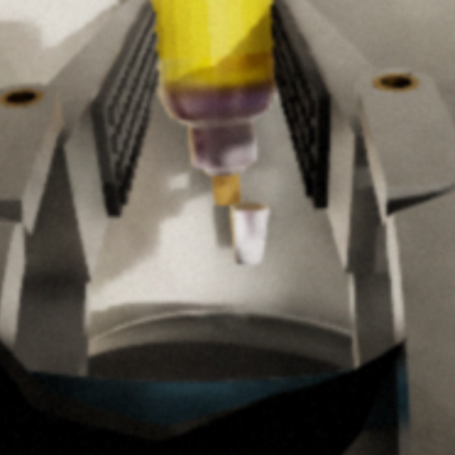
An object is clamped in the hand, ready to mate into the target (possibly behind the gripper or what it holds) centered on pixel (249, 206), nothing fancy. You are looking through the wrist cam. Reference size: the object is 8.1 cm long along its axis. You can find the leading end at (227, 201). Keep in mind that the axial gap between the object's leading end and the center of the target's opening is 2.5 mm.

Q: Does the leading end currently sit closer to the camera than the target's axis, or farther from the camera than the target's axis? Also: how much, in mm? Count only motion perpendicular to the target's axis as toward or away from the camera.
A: Hard to tell from this view: probably between 10.0 mm closer and 2.0 mm farther. A closer look or another angle would help.

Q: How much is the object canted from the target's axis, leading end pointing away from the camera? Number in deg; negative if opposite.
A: 5

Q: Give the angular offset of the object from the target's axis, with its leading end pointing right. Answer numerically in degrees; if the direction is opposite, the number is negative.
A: 5

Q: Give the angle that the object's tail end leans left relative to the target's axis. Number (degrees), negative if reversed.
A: 5
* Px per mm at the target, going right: 3.7
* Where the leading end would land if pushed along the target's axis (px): (227, 209)
